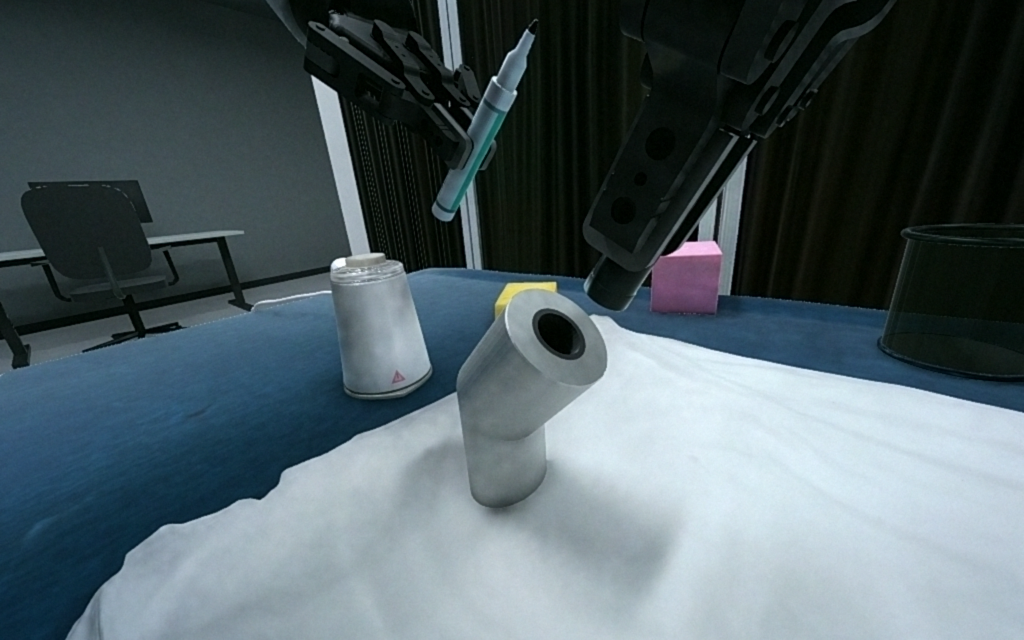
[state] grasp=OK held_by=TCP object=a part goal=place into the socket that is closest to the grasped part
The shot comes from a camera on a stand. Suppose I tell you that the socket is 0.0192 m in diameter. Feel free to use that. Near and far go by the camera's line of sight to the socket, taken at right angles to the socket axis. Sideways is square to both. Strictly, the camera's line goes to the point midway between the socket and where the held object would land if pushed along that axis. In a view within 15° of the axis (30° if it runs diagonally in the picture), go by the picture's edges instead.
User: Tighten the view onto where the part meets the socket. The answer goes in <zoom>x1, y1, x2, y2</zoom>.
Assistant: <zoom>490, 240, 650, 400</zoom>
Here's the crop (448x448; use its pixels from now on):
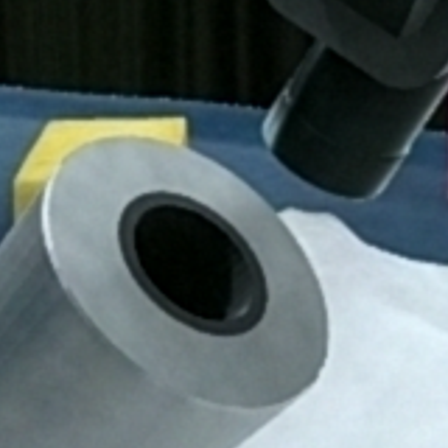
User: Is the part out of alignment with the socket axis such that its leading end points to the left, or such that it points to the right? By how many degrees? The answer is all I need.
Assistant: right, 11 deg
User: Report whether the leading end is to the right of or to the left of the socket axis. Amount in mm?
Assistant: right, 2.4 mm
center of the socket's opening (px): (194, 260)
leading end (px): (322, 156)
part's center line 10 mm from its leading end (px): (364, 88)
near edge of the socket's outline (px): (162, 293)
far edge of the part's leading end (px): (343, 134)
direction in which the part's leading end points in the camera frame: [-0.33, 0.73, 0.60]
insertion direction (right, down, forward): [-0.45, 0.59, 0.67]
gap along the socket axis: 25.5 mm
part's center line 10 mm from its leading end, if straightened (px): (377, 99)
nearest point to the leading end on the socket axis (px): (308, 140)
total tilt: 11 deg
